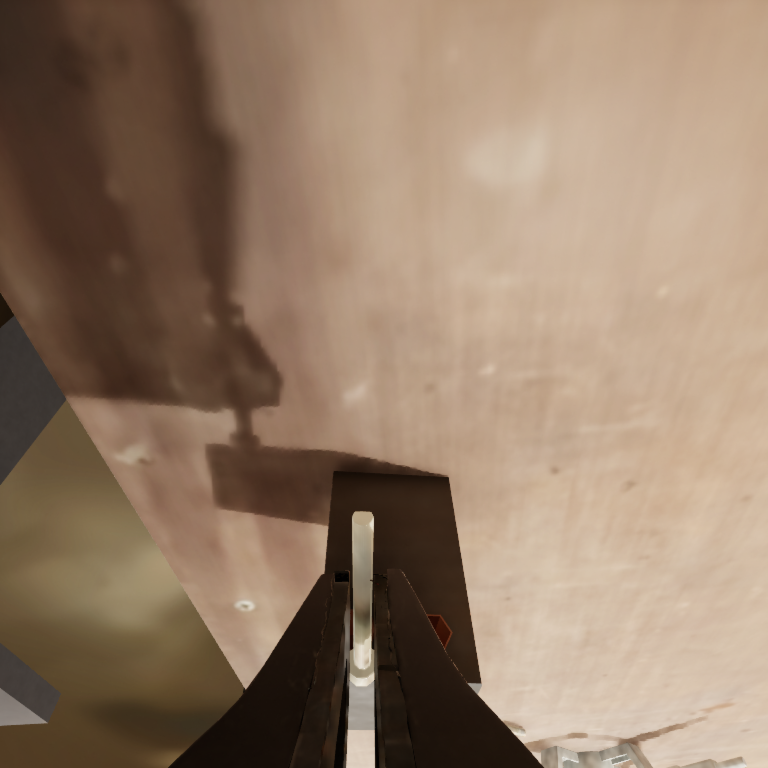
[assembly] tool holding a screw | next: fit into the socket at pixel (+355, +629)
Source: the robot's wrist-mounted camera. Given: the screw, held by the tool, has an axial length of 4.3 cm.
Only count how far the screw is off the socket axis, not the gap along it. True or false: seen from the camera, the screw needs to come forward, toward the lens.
False
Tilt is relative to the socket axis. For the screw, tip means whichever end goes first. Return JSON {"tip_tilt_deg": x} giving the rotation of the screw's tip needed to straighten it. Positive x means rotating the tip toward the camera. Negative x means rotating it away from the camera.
{"tip_tilt_deg": -6}
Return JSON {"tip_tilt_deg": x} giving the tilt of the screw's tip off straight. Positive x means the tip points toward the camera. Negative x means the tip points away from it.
{"tip_tilt_deg": 6}
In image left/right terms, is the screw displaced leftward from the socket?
No
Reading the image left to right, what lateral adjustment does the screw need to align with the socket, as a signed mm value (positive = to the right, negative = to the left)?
-2.6 mm
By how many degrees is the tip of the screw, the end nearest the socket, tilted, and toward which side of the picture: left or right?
5° to the right
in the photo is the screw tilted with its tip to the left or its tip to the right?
right
